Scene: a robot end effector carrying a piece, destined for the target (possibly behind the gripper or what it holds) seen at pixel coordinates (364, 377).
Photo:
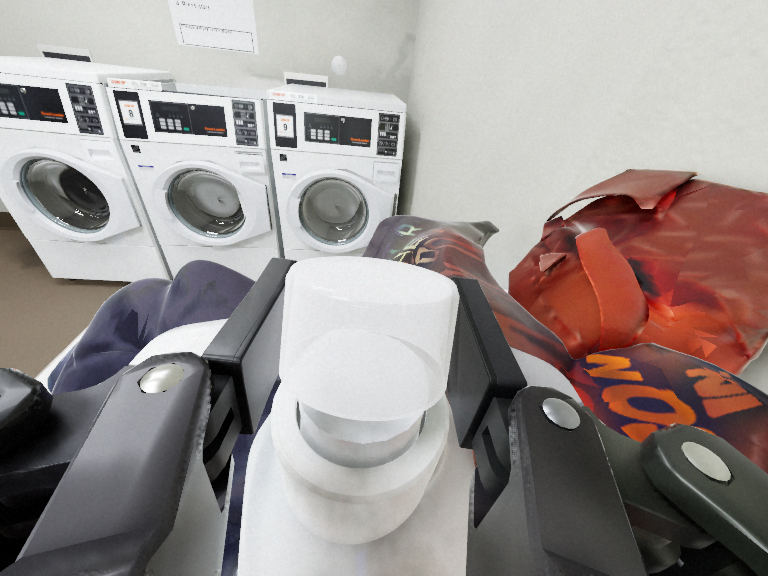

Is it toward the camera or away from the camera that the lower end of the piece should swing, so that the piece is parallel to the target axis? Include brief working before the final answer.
If it were straight, the piece would be seen about 39° from end-on
It's seen about 60° from end-on
Its back end leans 60 - 39 = 21° away from the camera, so its lower end points toward the camera
So: Away

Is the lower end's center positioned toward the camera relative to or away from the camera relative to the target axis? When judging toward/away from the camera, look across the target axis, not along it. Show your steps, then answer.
Lower end at (365, 363), target at (364, 377)
Gap along the axis ≈ 10.4 mm
Pushed straight on, it lands at (363, 386)
Its miss has a component of 8.7 px toward the camera
Scale that way ≈ 2.78 px/mm
Offset = 8.7 / 2.78 = 3.1 mm
So: Toward

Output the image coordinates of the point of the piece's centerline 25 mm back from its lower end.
(375, 277)

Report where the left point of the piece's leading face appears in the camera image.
(282, 355)

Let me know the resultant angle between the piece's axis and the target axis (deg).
21 degrees
